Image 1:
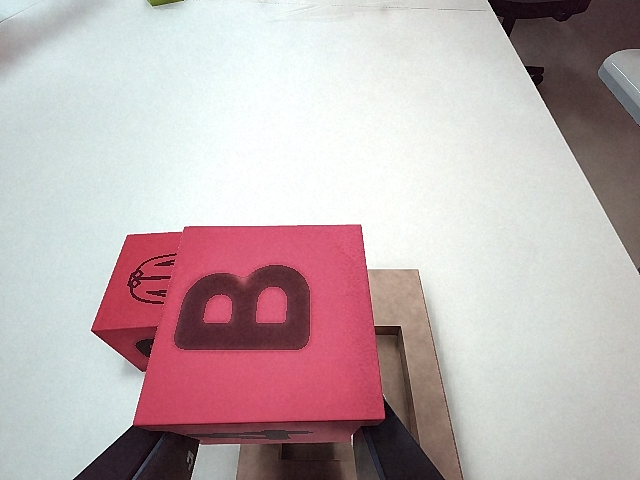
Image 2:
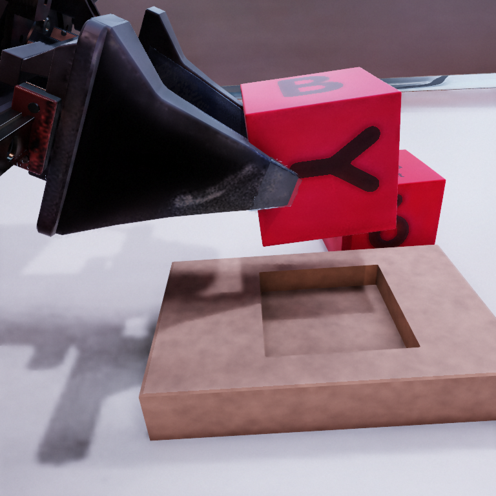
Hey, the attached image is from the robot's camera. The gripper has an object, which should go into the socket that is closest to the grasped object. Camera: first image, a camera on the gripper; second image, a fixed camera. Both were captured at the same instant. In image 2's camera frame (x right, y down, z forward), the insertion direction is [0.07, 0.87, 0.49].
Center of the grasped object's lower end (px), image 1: x=283, y=363
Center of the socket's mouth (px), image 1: x=346, y=385
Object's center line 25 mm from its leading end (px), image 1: x=277, y=340
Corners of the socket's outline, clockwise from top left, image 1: x=287, y=325, x=401, y=325, x=422, y=460, x=278, y=460
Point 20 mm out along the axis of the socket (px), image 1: x=349, y=370
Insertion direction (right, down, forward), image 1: [0.01, 0.63, 0.78]
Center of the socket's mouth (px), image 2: x=328, y=304
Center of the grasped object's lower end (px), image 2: x=317, y=209
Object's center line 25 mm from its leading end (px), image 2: x=314, y=152
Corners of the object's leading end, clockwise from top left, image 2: x=254, y=193, x=360, y=179, x=396, y=229, x=262, y=247
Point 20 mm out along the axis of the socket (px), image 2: x=330, y=263
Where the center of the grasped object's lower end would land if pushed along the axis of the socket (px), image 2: x=316, y=272
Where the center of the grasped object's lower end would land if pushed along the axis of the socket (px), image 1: x=290, y=388
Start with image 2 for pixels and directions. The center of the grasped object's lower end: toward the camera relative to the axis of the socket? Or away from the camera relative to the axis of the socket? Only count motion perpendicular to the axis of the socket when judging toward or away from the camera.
Away
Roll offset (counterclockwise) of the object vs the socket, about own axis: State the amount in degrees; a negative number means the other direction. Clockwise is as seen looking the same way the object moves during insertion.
1
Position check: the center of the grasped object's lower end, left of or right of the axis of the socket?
Left
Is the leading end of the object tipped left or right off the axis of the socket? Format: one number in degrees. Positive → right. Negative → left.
3
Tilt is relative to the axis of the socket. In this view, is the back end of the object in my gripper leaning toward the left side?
Yes
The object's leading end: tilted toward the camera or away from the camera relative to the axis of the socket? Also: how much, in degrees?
1° away
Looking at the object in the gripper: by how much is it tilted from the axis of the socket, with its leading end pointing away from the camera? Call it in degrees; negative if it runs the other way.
1
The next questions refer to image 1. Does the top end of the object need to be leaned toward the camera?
No
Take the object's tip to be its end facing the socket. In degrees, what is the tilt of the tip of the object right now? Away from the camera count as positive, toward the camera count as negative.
+4°
